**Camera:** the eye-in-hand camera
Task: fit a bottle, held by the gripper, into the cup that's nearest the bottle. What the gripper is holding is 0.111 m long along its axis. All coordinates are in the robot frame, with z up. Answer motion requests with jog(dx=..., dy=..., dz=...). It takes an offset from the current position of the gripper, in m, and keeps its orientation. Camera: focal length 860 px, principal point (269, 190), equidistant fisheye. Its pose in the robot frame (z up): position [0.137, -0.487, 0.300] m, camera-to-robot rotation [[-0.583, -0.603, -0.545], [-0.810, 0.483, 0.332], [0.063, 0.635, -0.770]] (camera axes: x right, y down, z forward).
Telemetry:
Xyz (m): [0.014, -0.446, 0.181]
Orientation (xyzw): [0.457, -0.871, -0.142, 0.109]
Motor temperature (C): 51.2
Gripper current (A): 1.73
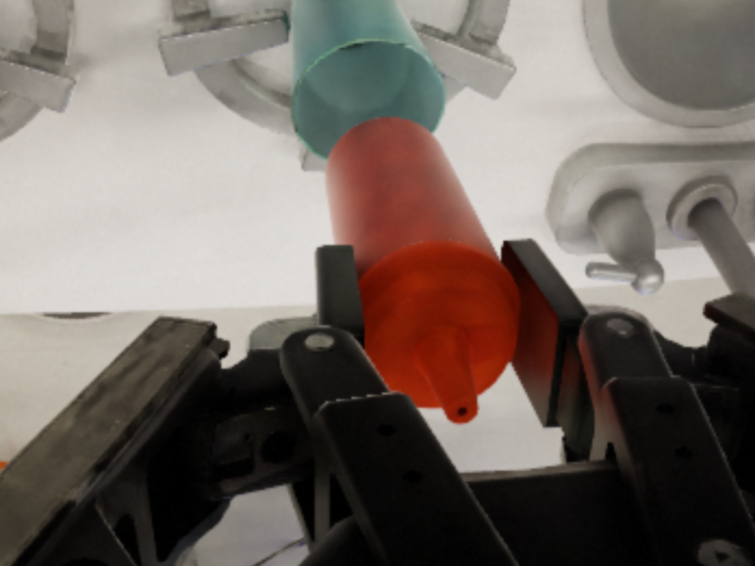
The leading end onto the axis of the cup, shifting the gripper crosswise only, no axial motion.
jog(dx=0.000, dy=0.000, dz=0.000)
